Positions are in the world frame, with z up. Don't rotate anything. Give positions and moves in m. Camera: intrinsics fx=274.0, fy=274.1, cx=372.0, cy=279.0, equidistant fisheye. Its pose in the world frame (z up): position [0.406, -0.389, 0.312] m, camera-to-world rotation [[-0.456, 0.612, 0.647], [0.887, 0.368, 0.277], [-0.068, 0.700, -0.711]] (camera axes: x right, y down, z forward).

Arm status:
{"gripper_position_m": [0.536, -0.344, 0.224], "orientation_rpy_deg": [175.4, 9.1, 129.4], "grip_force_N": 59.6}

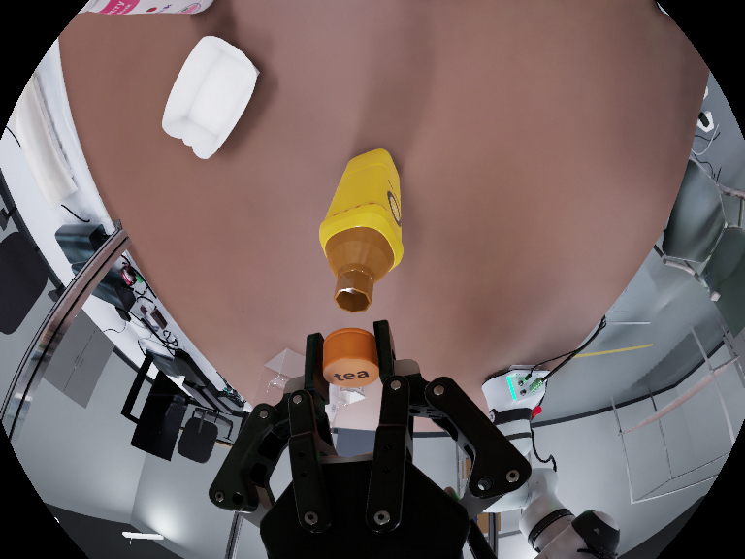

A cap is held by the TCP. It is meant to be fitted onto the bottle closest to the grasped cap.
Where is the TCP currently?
[0.536, -0.344, 0.224]
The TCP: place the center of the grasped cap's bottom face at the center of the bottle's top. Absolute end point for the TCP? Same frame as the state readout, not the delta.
[0.541, -0.345, 0.188]
